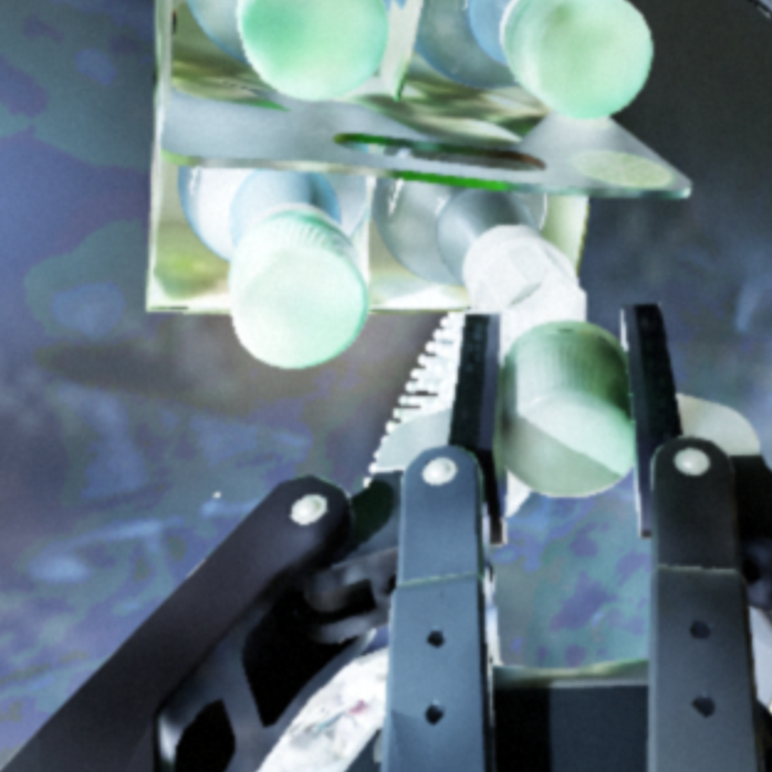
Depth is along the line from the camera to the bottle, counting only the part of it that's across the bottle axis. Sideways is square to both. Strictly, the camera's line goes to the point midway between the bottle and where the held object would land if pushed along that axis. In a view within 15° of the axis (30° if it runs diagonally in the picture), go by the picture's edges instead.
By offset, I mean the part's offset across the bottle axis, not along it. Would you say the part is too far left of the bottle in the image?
Yes

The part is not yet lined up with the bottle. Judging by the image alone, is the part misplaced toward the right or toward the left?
Toward the left

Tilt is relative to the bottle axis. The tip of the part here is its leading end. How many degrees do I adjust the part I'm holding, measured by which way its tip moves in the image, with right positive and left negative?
-21.0°

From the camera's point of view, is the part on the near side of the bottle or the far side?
The far side.

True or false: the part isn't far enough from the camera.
False

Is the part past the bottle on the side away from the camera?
Yes
